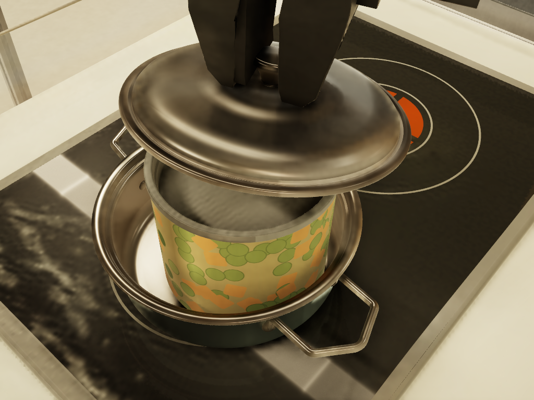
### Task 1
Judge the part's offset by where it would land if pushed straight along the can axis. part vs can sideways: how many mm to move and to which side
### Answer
7.8 mm, left
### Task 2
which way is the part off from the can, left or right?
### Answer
right
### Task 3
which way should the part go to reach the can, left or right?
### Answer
left
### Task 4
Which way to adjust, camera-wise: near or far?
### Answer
Near.
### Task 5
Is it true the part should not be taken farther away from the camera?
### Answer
Yes
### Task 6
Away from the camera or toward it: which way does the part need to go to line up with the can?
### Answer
toward
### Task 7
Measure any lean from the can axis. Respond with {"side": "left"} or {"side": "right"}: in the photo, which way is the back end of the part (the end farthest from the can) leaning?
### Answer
{"side": "right"}
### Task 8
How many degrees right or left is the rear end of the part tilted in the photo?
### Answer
7° right.
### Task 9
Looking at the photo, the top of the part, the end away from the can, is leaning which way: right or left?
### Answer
right
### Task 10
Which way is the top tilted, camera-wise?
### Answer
Away from the camera.
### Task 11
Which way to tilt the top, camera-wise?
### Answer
Toward the camera.
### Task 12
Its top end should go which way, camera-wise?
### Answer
Toward the camera.
